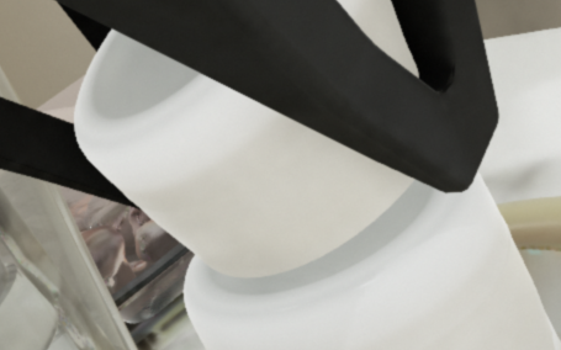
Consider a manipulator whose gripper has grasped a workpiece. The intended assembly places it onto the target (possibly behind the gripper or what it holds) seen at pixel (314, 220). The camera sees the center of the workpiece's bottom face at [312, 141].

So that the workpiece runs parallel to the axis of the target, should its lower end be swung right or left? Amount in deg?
Left, 16°
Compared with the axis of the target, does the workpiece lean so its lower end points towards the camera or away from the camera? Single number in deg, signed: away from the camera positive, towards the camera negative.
12
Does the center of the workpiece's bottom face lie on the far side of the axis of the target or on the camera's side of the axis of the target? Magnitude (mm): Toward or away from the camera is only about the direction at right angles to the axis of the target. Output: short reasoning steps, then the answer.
Lower end at [312, 141], target at [314, 220]
Gap along the axis ≈ 11.1 mm
Pushed straight on, it lands at [339, 196]
Its miss has a component of 10.5 px away from the camera
Scale that way ≈ 2.46 px/mm
Offset = 10.5 / 2.46 = 4.3 mm
So: Far side, 4.3 mm
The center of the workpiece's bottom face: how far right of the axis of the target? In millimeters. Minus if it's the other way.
5.3
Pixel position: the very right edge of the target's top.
[459, 151]
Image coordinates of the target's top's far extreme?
[292, 170]
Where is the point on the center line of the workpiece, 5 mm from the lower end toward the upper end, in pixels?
[293, 123]
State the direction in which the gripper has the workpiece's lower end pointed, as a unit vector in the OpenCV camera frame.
[0.71, 0.57, 0.42]
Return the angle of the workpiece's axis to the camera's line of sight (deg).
58°
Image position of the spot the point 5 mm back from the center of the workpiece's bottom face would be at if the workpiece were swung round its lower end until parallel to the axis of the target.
[299, 116]
